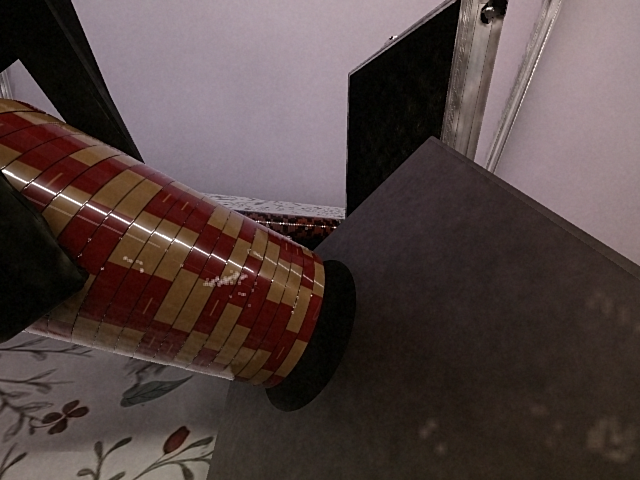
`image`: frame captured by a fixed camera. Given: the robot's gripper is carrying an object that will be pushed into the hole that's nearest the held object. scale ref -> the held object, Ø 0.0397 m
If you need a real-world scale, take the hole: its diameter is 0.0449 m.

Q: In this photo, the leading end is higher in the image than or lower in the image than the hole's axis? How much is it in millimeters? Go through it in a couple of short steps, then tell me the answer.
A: Leading end at (285, 312), hole at (303, 324)
Gap along the axis ≈ 7.4 mm
Pushed straight in, it lands at (305, 321)
Its miss has a component of 3.5 px toward the top of the picture
Scale that way ≈ 3.4 px/mm
Offset = 3.5 / 3.4 = 1.0 mm
Answer: higher, 1.0 mm

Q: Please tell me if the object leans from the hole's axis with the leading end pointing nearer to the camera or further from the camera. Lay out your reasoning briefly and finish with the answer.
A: If it were straight, the object would be seen about 65° from end-on
It's seen about 67° from end-on
Its tail end leans 67 - 65 = 2° further from the camera, so its leading end points nearer to the camera
Answer: nearer

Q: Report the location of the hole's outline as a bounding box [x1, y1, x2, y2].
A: [263, 259, 356, 411]

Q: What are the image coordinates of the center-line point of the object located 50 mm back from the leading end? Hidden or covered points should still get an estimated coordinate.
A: (88, 236)

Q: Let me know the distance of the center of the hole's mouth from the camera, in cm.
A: 8.0 cm

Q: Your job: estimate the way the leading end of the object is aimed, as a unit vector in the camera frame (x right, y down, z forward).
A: [0.81, 0.44, 0.39]

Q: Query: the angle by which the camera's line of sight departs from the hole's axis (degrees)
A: 60 deg
